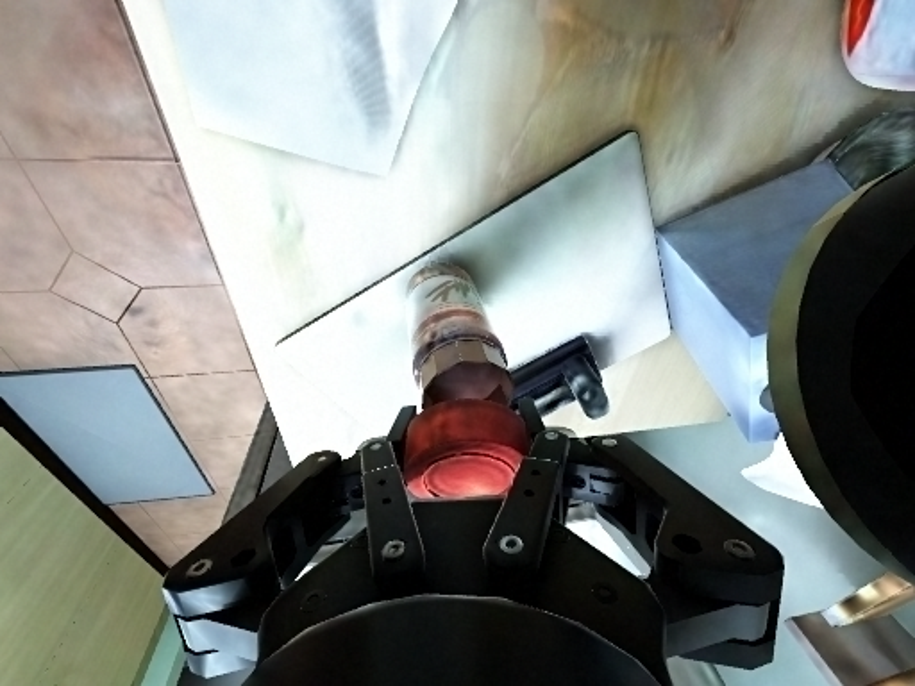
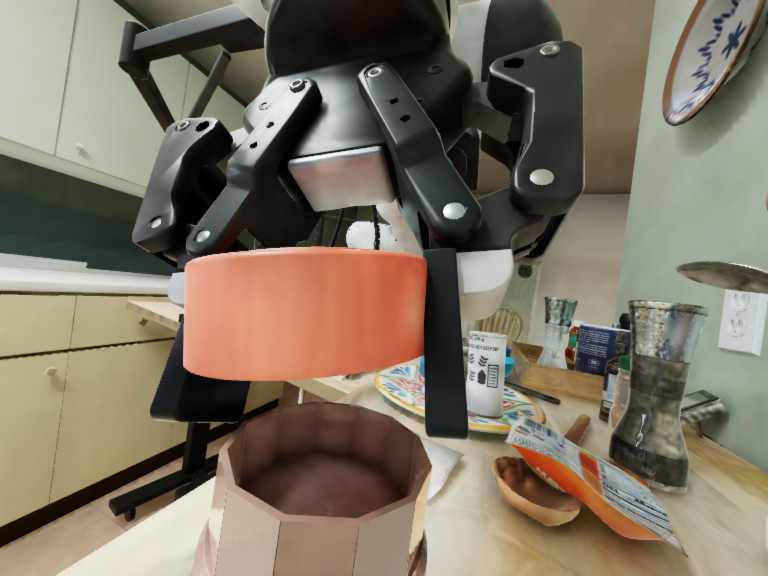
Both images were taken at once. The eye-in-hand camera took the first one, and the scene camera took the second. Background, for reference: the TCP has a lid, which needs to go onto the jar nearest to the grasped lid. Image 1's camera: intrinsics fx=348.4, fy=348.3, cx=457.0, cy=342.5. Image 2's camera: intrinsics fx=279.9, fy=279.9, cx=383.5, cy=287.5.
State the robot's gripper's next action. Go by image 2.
Swing the lid's tail end 9.9 deg to the right, pivoting on its leading end. Shift the lid 6.0 mm to the right. Then push it straight on.
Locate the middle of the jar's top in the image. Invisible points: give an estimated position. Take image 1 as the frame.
(468, 397)
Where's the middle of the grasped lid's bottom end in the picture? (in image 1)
(466, 438)
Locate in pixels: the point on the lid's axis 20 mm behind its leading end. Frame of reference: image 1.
(468, 479)
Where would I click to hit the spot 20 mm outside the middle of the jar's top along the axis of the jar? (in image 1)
(477, 427)
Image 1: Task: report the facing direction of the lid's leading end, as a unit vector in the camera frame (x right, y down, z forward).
[-0.01, -0.63, 0.78]
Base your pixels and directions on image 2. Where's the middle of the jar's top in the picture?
(332, 442)
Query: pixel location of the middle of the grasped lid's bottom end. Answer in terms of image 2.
(321, 344)
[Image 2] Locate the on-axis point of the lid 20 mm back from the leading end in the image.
(318, 263)
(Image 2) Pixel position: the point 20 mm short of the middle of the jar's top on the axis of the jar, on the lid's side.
(343, 362)
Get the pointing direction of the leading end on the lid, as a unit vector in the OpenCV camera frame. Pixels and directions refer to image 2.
[0.04, 1.00, -0.01]
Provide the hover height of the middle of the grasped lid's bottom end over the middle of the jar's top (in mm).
23.6 mm
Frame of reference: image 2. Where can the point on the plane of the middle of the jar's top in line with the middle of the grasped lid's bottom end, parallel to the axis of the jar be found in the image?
(307, 440)
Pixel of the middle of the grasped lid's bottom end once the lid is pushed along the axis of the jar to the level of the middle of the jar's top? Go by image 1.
(458, 402)
